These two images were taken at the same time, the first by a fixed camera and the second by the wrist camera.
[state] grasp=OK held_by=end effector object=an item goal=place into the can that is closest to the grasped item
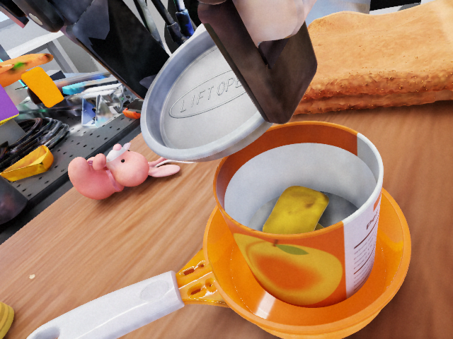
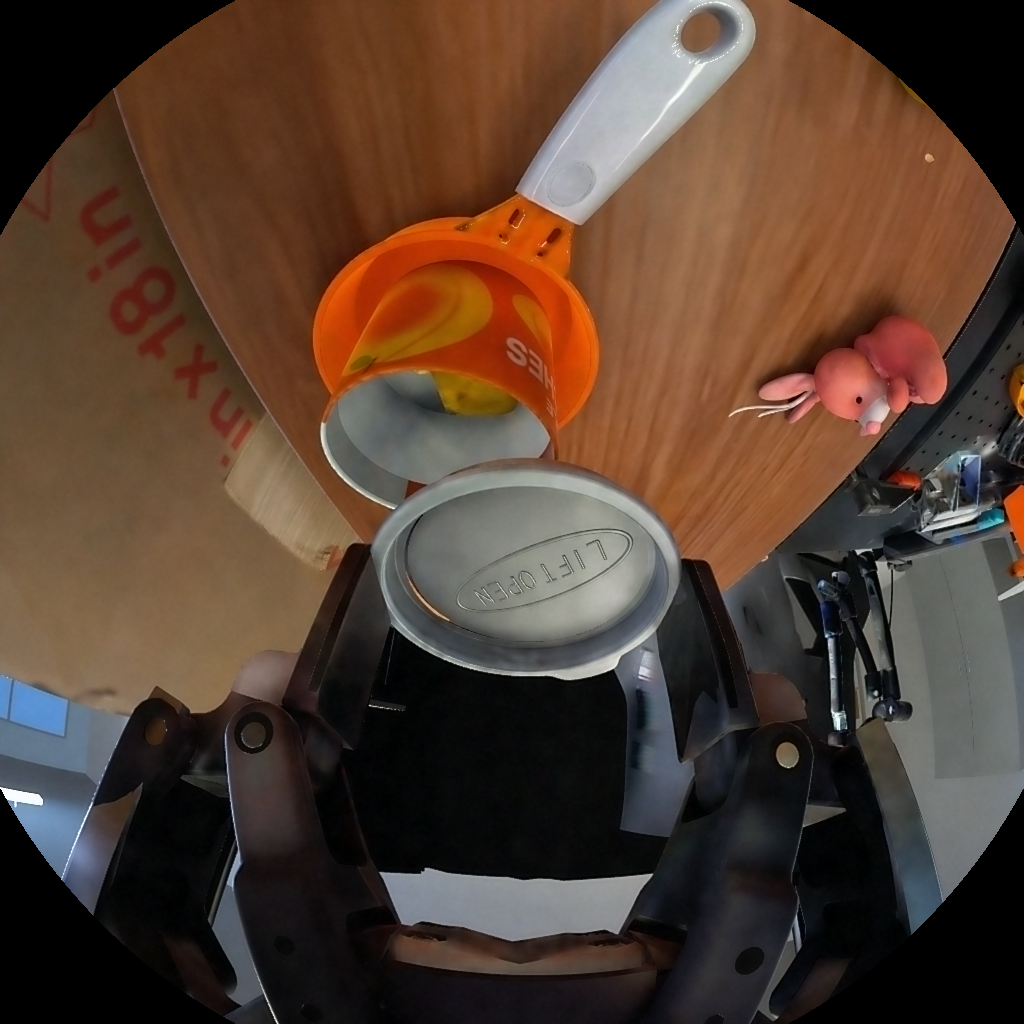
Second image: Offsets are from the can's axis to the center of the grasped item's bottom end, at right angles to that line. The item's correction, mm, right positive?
-24.1 mm

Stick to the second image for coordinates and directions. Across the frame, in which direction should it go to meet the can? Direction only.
left

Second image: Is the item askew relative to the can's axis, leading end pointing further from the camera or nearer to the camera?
Further

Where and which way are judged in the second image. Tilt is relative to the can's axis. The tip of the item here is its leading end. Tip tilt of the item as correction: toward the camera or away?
As correction, the tip should be tilted 20.6° toward the camera.

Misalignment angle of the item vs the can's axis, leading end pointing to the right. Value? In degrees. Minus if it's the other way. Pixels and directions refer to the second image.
+3.4

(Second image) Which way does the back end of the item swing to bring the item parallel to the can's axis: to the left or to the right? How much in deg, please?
3.4 degrees right
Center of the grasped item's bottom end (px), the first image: (221, 93)
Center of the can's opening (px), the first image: (289, 167)
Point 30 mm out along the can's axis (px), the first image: (275, 99)
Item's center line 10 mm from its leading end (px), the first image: (207, 75)
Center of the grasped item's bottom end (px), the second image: (526, 571)
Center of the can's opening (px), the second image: (436, 460)
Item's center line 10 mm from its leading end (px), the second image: (525, 606)
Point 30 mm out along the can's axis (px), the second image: (419, 565)
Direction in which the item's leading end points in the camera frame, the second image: [0.05, -0.63, 0.78]
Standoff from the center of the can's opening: 30.1 mm
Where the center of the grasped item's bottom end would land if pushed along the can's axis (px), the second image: (528, 463)
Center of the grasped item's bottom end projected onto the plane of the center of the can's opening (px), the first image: (242, 153)

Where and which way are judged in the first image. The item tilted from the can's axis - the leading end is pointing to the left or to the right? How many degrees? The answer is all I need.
13.5 degrees right

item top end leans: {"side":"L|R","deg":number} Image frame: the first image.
{"side":"L","deg":13.5}
